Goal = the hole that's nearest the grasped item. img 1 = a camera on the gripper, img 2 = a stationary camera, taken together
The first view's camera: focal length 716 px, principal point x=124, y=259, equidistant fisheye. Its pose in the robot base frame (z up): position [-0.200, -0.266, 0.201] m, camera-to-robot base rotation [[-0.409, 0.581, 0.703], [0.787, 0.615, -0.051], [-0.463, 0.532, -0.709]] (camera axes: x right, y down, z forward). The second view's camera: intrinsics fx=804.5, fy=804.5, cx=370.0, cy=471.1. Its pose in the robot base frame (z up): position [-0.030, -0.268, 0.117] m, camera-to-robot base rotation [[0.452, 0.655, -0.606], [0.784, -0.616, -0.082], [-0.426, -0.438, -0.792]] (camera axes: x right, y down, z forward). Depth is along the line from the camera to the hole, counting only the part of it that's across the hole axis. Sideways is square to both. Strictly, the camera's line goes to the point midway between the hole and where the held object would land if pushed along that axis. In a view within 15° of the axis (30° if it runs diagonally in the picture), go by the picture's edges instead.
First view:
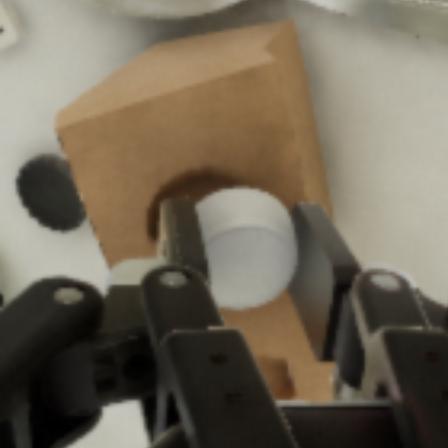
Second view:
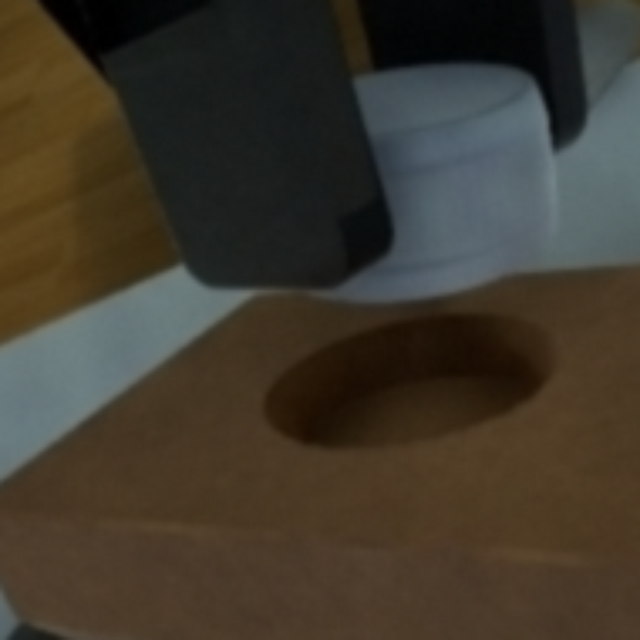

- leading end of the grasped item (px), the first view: x=236, y=236
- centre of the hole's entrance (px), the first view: x=203, y=221
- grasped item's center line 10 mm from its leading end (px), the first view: x=242, y=261
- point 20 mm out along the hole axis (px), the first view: x=217, y=259
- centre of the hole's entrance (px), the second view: x=408, y=371
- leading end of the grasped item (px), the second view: x=411, y=237
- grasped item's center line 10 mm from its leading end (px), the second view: x=399, y=133
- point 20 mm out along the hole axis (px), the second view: x=365, y=167
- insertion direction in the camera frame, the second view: [0.21, 0.85, 0.49]
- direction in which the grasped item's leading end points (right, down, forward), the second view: [0.15, 0.79, 0.60]
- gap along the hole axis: 12 mm
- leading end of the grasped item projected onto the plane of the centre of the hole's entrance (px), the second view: x=432, y=345
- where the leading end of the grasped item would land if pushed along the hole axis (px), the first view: x=227, y=215
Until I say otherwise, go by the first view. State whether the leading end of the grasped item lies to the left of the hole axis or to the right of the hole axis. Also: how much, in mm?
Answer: 6 mm right
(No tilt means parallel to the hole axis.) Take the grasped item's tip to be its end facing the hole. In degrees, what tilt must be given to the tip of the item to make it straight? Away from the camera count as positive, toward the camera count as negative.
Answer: +6°
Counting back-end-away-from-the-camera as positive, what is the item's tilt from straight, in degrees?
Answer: 6 degrees
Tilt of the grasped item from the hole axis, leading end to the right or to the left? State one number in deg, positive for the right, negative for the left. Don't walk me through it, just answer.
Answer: 6
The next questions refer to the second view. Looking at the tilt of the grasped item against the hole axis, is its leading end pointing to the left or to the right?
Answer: left
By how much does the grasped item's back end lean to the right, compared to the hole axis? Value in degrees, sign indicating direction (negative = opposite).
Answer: 4
